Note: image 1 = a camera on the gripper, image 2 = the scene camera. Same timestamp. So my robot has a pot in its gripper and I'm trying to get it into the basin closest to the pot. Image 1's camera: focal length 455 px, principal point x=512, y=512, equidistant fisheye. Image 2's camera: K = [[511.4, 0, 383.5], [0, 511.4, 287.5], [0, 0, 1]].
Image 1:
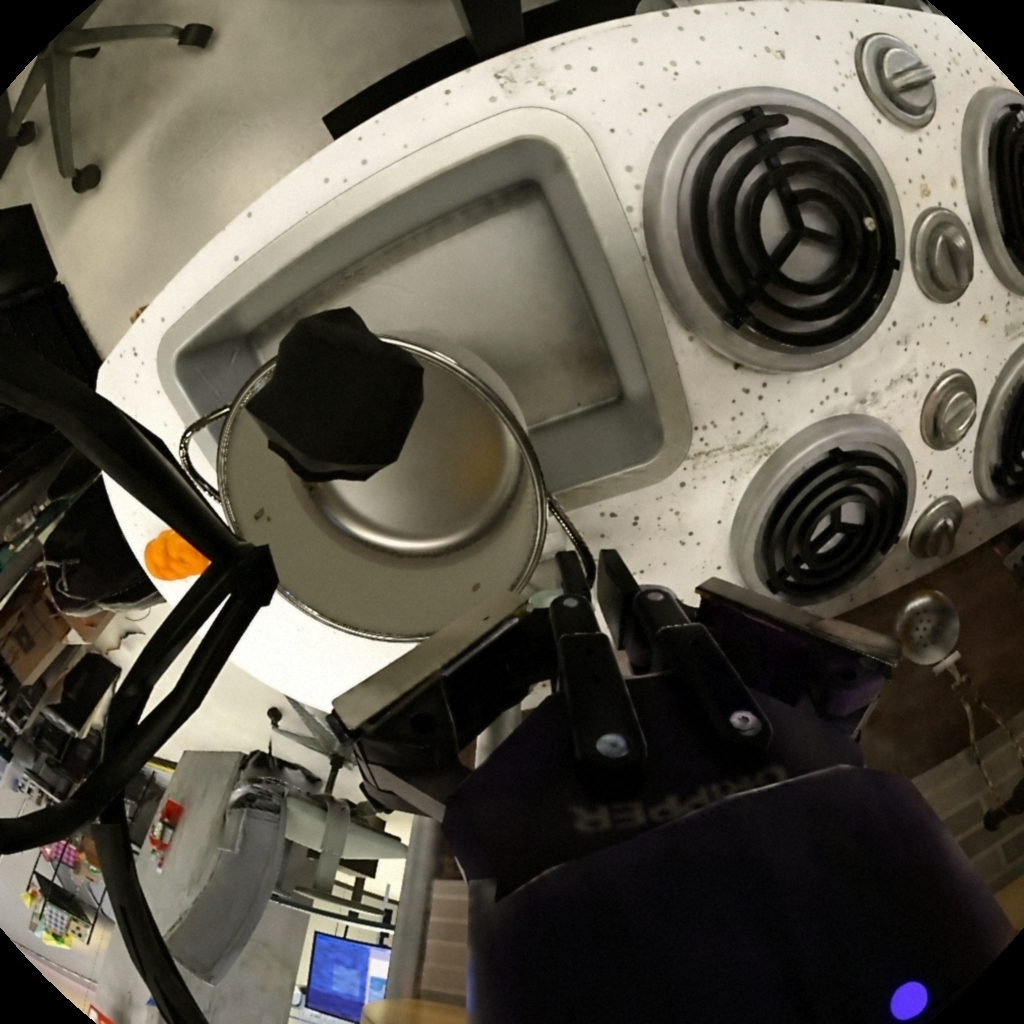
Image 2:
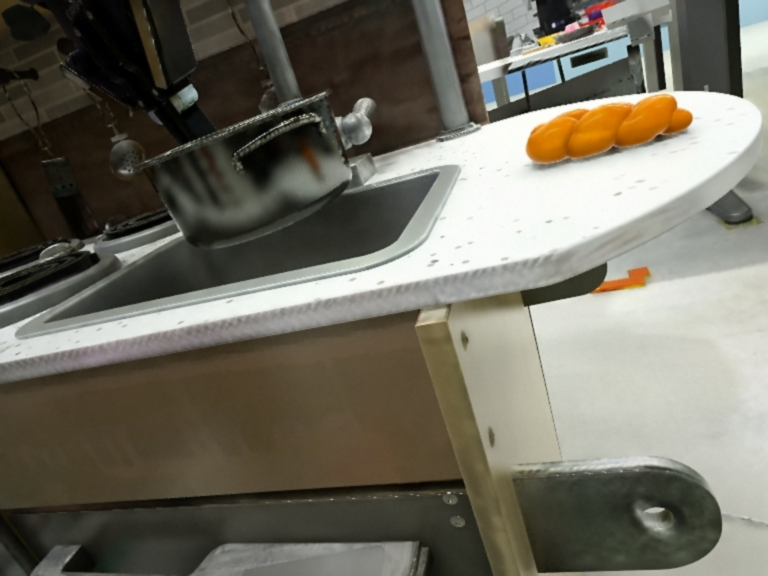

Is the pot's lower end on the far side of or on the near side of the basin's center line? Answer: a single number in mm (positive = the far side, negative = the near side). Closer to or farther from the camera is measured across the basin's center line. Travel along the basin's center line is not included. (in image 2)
+21.5
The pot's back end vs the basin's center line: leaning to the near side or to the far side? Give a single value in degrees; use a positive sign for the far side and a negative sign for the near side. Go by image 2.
-2
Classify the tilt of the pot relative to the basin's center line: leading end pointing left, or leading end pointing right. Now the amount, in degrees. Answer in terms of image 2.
3° right
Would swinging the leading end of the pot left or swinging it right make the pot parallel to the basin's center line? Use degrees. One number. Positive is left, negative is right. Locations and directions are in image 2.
+3
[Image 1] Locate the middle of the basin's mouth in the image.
x=389, y=393
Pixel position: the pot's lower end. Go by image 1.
x=406, y=451
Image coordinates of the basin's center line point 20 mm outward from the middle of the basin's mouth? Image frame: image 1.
x=375, y=409
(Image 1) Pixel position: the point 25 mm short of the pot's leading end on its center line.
x=392, y=474
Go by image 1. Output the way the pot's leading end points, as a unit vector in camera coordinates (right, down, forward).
[0.04, -0.51, 0.86]
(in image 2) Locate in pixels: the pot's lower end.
x=275, y=214
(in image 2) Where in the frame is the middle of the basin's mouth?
x=256, y=239
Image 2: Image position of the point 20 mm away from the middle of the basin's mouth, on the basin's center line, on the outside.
x=244, y=209
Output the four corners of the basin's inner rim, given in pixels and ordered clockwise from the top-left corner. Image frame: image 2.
x=29, y=326, x=188, y=234, x=444, y=167, x=391, y=249
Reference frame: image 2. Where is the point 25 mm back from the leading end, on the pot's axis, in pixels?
x=259, y=180
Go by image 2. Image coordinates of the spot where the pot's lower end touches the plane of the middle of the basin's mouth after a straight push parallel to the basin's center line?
x=279, y=224
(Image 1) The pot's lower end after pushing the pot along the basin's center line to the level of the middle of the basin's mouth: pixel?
x=410, y=444
